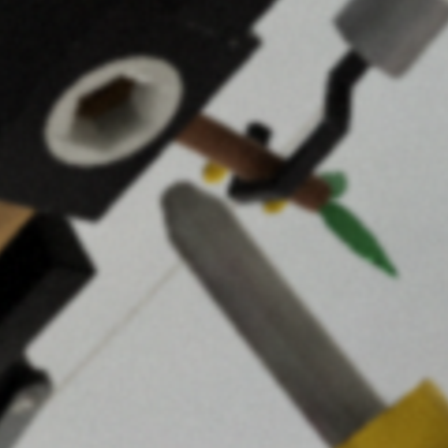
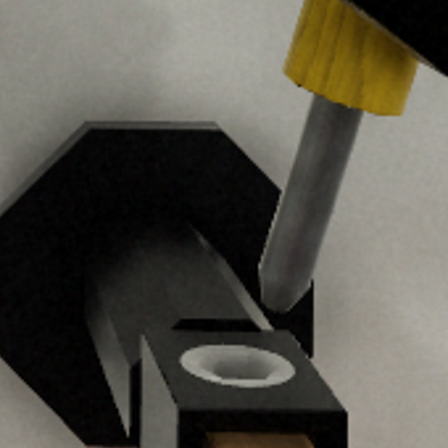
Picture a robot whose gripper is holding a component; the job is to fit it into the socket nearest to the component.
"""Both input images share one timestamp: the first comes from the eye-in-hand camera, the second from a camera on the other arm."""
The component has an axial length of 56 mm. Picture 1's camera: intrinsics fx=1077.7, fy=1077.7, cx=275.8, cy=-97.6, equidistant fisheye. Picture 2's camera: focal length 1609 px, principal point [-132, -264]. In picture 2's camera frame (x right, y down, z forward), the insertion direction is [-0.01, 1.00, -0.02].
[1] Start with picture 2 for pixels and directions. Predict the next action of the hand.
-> Tilt the component's back end 16° left, pivoting on its leading end. Move the component 0.4 cm left. Then guide it straight in.
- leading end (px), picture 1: [171, 188]
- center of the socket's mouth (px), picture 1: [114, 113]
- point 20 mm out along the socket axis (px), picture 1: [216, 275]
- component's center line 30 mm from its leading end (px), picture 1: [373, 444]
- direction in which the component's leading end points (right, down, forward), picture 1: [-0.61, -0.68, 0.42]
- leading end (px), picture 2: [274, 308]
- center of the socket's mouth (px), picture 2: [237, 365]
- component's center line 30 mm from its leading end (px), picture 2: [345, 81]
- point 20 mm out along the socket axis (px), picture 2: [238, 205]
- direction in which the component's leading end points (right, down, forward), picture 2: [-0.29, 0.96, 0.04]
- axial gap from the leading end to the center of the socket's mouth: 0.8 cm
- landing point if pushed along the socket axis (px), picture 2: [273, 369]
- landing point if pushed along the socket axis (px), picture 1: [136, 132]

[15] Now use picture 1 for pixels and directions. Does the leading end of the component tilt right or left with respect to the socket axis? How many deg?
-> left, 4°

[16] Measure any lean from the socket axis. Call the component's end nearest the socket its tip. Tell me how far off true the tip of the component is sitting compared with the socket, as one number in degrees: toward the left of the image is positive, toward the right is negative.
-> 4°

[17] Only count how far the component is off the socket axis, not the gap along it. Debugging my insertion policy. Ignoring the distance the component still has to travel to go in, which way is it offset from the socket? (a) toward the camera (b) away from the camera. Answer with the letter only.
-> b

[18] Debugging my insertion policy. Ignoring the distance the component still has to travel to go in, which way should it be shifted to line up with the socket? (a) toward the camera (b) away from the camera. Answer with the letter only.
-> a
